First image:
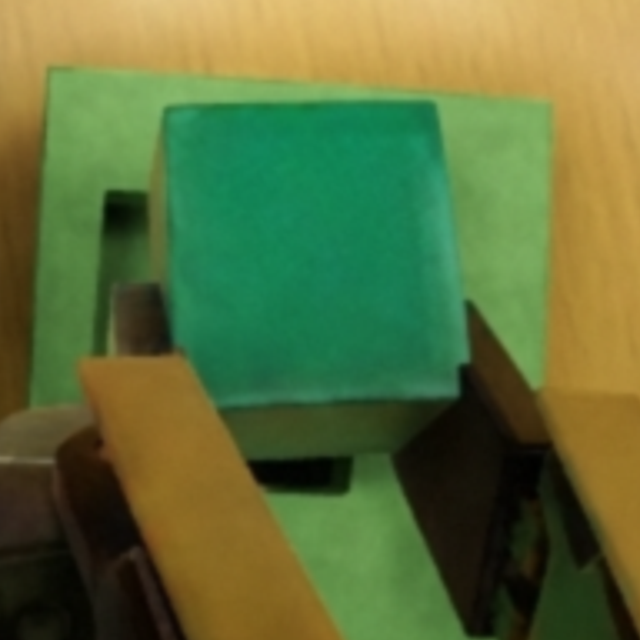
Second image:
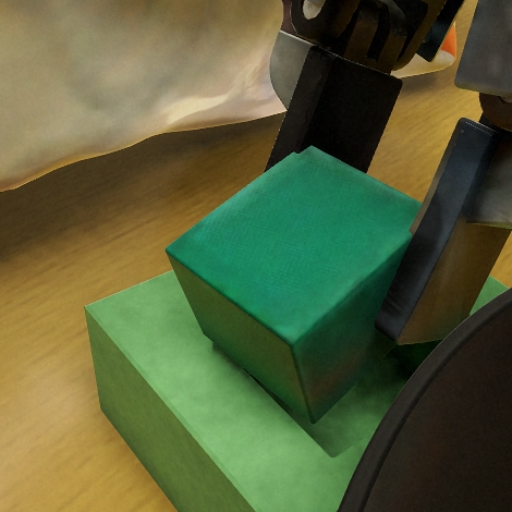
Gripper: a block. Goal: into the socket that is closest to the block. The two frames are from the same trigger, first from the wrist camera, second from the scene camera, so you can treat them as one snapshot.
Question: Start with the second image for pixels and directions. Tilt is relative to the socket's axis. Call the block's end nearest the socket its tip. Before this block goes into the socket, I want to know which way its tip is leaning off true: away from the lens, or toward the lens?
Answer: Away from the lens

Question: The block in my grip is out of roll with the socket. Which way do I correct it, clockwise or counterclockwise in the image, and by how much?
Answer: Clockwise, by 5°.

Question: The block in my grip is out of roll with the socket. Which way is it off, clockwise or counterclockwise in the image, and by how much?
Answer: Counterclockwise, by 5°.

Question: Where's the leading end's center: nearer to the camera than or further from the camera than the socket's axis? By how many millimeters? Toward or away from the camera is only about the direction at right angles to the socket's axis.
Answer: Further, 1.5 mm

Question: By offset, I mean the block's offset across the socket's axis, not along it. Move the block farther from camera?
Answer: No

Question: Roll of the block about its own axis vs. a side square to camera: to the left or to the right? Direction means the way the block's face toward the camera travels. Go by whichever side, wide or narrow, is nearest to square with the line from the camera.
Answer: Right

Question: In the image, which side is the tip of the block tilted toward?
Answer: Right

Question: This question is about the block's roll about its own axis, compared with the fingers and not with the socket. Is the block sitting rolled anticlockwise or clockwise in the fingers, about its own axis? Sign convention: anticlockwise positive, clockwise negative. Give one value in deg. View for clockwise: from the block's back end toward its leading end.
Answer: 3
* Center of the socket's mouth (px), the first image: x=227, y=343
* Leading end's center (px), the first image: x=279, y=319
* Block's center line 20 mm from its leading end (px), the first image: x=306, y=262
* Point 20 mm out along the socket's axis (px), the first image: x=244, y=339
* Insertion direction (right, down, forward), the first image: [0.05, 0.07, 1.00]
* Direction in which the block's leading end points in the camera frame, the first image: [0.03, 0.34, 0.94]
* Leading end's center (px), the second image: x=321, y=317
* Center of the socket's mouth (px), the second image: x=348, y=353
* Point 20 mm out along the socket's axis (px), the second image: x=360, y=274
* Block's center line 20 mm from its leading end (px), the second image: x=305, y=246
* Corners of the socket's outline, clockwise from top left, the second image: x=218, y=343, x=358, y=273, x=474, y=363, x=333, y=461
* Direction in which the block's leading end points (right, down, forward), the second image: [0.10, 0.67, 0.74]
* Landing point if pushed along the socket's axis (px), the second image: x=318, y=344
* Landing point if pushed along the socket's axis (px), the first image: x=271, y=322

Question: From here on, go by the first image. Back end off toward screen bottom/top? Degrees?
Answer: Toward screen top, 16°

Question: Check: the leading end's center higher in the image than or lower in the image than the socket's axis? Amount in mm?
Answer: Higher, 2.7 mm

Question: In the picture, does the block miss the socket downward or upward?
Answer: It misses upward in the picture.
